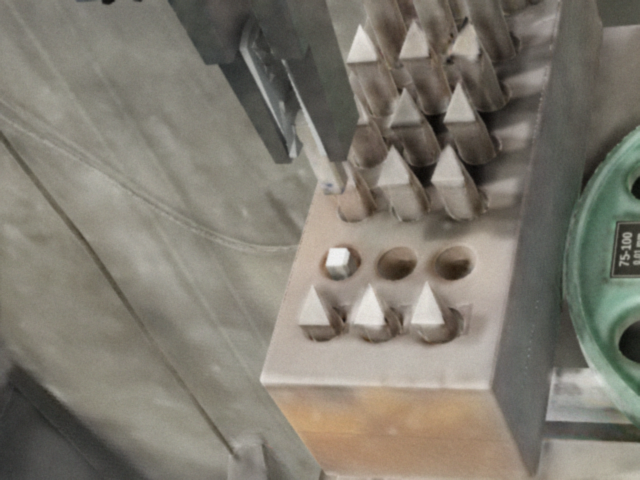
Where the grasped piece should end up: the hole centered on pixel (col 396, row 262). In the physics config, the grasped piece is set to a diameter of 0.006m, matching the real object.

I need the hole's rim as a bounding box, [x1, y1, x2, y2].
[376, 244, 417, 279]
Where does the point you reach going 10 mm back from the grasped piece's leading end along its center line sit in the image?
[326, 161]
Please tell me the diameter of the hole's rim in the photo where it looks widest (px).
43
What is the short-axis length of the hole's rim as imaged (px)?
32
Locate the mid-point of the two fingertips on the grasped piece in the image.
[316, 137]
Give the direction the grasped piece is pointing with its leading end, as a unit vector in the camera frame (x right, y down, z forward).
[0.30, 0.63, 0.72]
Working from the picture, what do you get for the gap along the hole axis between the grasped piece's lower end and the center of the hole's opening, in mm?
28.6
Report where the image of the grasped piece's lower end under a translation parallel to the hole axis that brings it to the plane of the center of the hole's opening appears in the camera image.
[368, 249]
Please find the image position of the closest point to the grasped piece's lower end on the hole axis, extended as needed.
[366, 198]
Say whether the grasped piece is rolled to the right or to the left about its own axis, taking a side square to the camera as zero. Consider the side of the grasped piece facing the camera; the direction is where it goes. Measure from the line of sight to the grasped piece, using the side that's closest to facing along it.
Left
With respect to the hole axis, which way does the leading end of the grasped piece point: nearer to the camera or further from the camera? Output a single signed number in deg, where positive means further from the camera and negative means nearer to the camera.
-2
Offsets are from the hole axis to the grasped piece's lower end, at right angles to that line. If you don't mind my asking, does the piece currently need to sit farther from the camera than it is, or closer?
closer
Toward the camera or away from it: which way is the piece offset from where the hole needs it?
Away
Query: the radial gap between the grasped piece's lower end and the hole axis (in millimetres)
10.4
